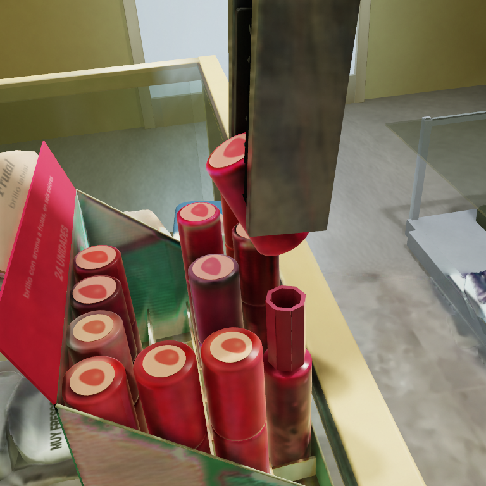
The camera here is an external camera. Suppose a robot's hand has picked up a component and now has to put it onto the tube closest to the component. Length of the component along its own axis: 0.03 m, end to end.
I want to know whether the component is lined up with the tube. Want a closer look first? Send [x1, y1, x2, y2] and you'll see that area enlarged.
[130, 80, 420, 370]
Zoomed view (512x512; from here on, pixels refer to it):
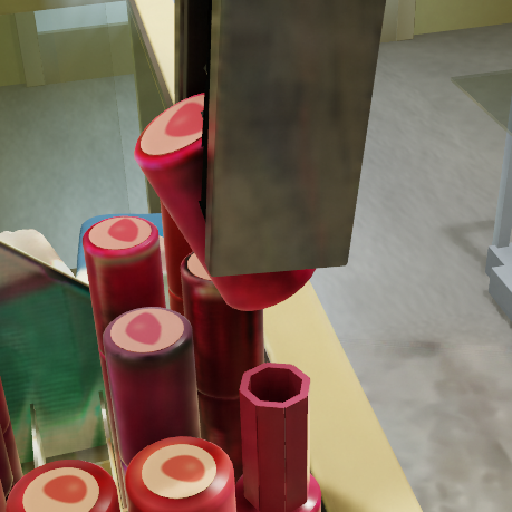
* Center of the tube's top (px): [274, 384]
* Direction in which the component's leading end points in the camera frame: [0.45, 0.70, 0.55]
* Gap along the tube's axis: 25.0 mm
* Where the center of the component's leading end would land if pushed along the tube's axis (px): [273, 393]
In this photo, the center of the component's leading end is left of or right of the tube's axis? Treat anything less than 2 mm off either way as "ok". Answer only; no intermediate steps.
ok
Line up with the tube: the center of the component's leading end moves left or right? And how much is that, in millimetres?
0.3 mm right
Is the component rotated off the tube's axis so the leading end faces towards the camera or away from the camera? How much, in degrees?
5.2° away
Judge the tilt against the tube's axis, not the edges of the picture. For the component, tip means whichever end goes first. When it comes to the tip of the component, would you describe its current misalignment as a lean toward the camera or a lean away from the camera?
Away
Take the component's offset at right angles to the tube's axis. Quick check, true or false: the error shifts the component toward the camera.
True
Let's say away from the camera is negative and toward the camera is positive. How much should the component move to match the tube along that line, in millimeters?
-2.6 mm
